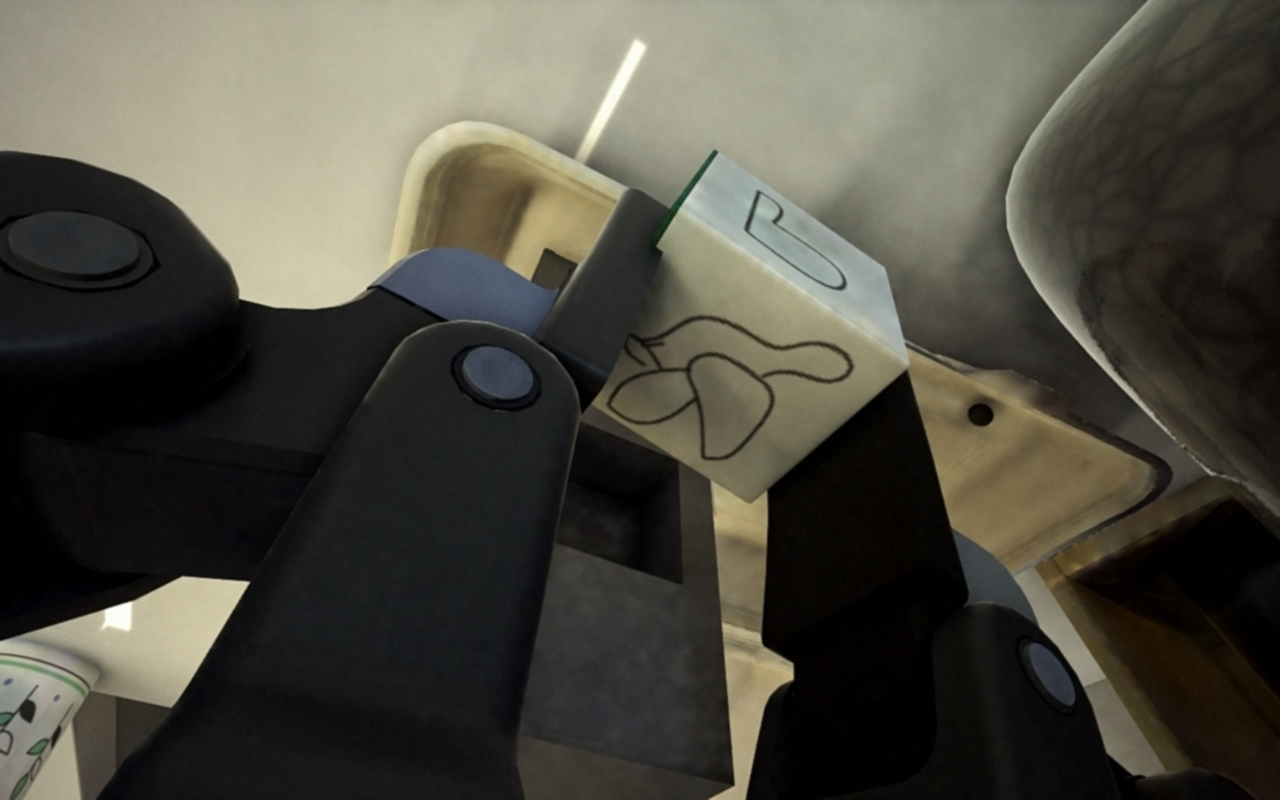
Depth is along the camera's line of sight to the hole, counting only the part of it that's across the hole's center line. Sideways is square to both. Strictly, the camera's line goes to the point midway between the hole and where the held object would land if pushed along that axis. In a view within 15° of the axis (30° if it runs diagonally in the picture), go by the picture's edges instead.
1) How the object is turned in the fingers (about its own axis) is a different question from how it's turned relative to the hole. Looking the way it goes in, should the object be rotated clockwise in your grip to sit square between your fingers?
No
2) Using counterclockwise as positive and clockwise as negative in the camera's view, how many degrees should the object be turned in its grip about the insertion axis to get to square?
+5°
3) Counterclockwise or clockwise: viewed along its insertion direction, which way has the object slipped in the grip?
It has slipped clockwise in the grip.
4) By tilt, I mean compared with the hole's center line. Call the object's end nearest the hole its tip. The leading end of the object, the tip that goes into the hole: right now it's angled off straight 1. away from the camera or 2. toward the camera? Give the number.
1
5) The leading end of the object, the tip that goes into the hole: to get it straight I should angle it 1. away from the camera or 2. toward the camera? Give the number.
2
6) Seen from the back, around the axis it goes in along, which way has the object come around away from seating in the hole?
Clockwise
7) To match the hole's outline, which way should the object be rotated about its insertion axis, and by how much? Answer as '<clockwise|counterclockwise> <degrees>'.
counterclockwise 14
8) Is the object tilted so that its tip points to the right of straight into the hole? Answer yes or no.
no
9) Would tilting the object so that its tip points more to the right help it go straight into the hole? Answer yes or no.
yes
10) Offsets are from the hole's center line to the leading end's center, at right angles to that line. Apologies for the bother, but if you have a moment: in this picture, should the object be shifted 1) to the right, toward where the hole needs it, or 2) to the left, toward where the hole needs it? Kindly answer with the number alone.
2
